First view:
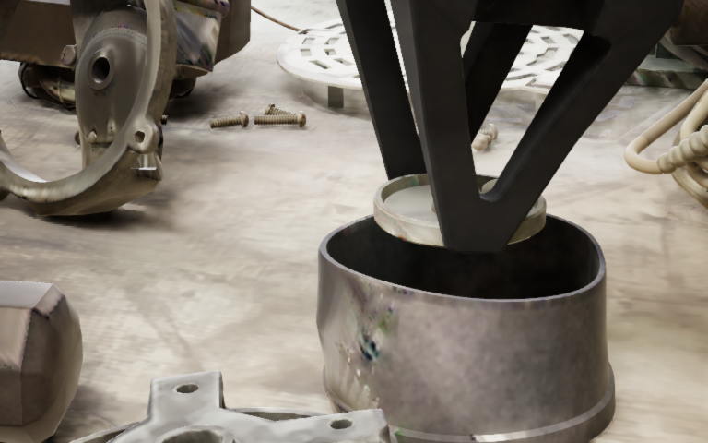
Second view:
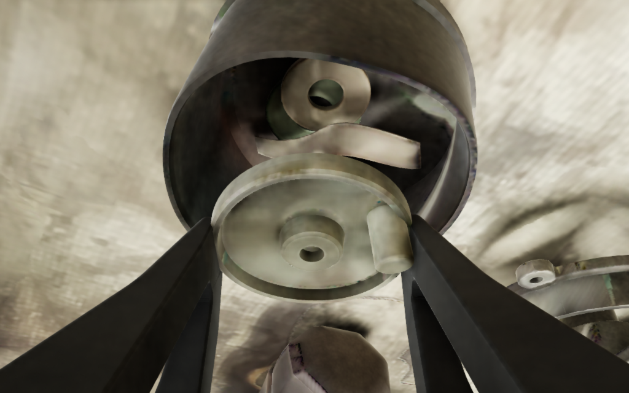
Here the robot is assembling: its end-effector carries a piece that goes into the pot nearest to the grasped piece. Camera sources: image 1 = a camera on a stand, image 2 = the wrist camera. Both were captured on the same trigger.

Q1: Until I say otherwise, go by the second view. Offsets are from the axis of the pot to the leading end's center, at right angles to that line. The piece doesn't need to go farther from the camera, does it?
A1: No, it doesn't.

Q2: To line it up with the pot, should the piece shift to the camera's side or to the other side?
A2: the camera's side

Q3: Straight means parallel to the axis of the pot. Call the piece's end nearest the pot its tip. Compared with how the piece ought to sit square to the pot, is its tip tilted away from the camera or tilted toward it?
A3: Toward it

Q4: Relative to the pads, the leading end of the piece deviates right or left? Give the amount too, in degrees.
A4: 1 deg right
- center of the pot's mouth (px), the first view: [466, 247]
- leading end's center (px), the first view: [457, 220]
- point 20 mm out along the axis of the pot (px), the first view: [471, 173]
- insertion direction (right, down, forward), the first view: [-0.05, 0.94, 0.34]
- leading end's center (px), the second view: [311, 227]
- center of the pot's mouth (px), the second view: [312, 194]
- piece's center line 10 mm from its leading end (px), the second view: [310, 262]
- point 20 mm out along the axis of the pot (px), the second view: [313, 261]
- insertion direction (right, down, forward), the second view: [-0.01, -0.68, 0.74]
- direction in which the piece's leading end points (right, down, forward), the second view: [0.01, -0.70, 0.72]
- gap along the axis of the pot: 7.5 mm
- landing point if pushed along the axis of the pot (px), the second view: [311, 203]
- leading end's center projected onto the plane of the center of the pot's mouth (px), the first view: [455, 248]

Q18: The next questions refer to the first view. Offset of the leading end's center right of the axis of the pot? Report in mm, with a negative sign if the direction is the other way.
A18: -2.8

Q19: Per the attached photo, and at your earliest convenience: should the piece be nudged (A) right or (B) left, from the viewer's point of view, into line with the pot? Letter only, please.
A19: A
